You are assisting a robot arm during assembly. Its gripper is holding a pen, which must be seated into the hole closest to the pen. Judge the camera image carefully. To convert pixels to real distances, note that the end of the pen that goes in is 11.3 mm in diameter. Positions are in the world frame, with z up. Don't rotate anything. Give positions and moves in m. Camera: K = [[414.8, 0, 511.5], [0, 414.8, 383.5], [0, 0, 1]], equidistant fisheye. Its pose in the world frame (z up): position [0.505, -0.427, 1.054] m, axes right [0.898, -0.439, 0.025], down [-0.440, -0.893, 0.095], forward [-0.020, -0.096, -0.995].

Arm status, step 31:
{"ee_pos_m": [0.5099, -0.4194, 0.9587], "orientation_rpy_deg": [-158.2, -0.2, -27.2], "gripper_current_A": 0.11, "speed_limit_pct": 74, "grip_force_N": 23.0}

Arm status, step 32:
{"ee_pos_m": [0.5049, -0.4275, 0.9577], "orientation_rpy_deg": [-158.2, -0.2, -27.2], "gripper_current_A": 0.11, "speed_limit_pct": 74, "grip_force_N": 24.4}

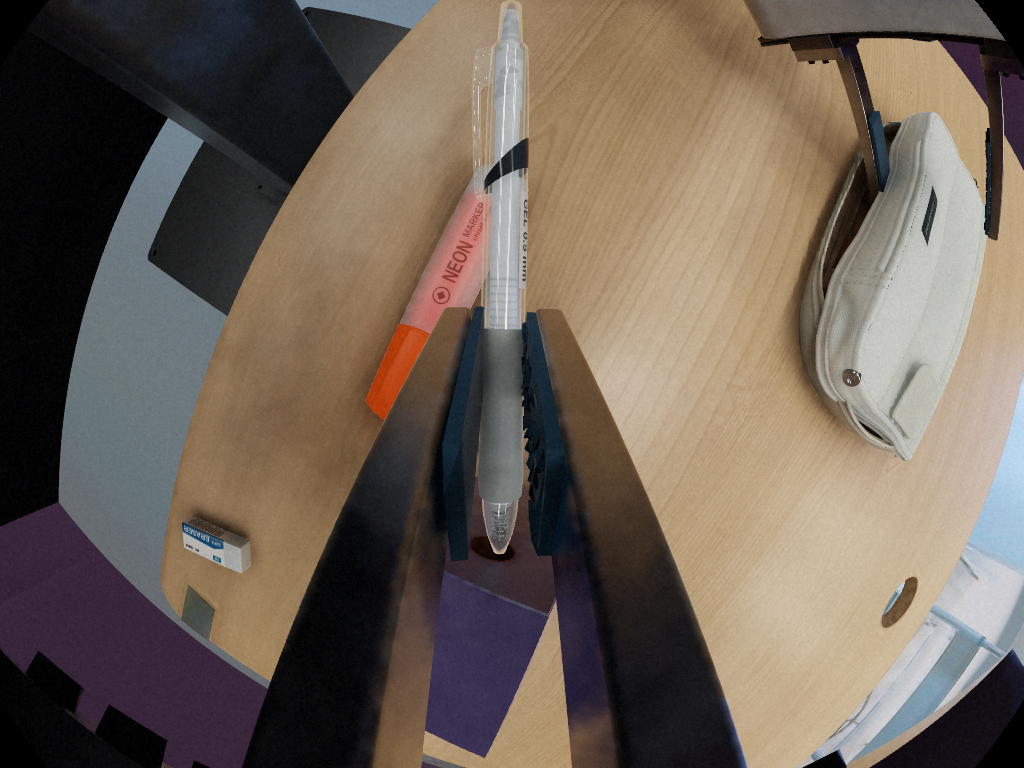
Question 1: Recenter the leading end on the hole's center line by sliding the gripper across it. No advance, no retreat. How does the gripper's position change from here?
[-0.0012, 0.0011, -0.0039]

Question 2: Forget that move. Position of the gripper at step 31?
[0.5099, -0.4194, 0.9587]
